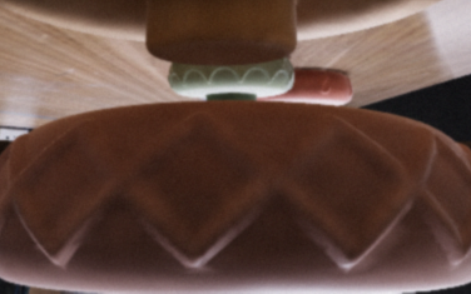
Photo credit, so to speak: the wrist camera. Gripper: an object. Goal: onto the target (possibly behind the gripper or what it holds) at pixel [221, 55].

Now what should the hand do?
Tilt the object's rear end 9° away from the camera, pivoting on its leading end. Shift the object 3 mm left and 11 mm toward the camera. Then push it straight on.
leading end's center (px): (236, 146)
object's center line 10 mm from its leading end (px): (236, 217)
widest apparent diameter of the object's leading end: 424 px
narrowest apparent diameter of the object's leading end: 78 px
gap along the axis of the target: 13 mm
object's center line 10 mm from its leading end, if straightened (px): (237, 217)
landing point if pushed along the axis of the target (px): (235, 65)
